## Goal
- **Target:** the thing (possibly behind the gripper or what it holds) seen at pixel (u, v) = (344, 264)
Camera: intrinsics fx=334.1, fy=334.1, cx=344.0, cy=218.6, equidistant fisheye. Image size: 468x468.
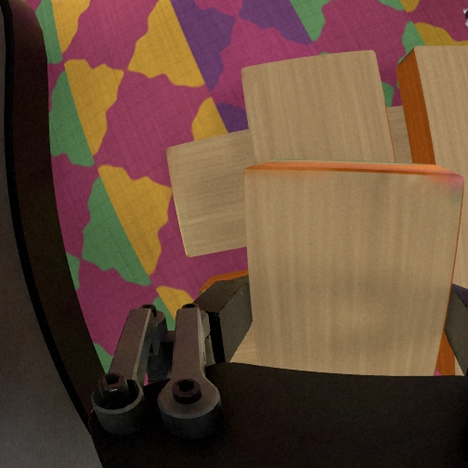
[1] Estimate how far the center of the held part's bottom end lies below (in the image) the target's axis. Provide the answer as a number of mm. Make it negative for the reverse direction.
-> -0.8

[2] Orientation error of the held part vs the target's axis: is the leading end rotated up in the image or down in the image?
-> Up

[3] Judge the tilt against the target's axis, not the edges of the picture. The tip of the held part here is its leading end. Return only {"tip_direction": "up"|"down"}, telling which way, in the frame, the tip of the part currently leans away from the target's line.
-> {"tip_direction": "up"}

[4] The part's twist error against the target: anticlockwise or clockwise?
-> The twist error is clockwise.

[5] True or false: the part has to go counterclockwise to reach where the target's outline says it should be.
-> True.

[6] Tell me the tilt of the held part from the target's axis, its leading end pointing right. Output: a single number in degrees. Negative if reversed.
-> 11
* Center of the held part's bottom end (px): [350, 274]
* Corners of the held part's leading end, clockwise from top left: [271, 158], [439, 164], [415, 363], [279, 357]
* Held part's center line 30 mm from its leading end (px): [349, 303]
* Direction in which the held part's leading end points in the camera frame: [0.04, -0.24, 0.97]
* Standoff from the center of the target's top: 23.8 mm
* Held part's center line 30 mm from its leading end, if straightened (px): [363, 293]
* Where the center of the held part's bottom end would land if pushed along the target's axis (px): [343, 262]
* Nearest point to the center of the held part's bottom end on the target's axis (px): [351, 275]
